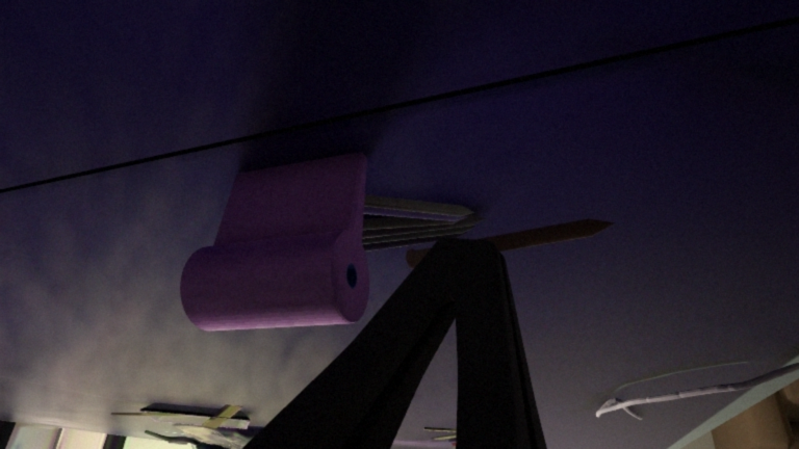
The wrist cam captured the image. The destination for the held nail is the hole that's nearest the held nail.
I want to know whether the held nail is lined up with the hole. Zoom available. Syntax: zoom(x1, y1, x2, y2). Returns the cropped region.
zoom(250, 130, 520, 400)
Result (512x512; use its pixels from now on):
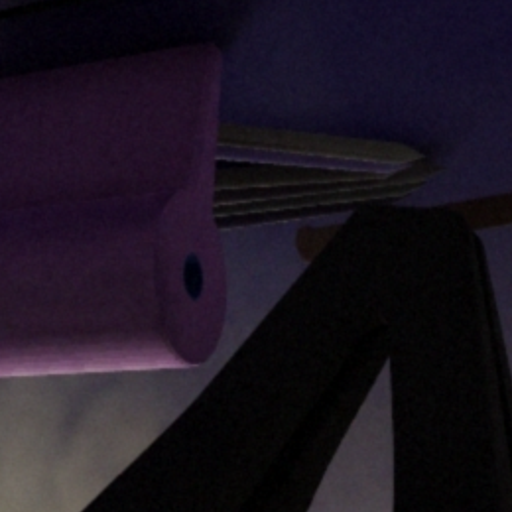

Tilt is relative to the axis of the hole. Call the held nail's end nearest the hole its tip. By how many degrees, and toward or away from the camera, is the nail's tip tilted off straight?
8 degrees, away from the camera.

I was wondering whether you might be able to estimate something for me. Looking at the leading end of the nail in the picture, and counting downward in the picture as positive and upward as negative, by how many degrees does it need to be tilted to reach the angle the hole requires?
-4°

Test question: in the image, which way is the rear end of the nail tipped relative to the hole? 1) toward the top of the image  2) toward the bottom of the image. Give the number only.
1

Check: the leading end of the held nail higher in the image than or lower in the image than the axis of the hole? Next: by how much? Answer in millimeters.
higher, 2.9 mm

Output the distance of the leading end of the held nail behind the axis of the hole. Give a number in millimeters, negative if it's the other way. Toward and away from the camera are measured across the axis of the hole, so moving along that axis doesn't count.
0.7

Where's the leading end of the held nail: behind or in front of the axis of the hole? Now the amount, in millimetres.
behind, 0.7 mm
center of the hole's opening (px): (193, 276)
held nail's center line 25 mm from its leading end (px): (485, 212)
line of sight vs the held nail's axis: 65°
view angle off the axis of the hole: 66°
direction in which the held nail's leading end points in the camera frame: [-0.88, 0.19, 0.43]
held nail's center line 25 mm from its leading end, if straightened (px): (492, 227)
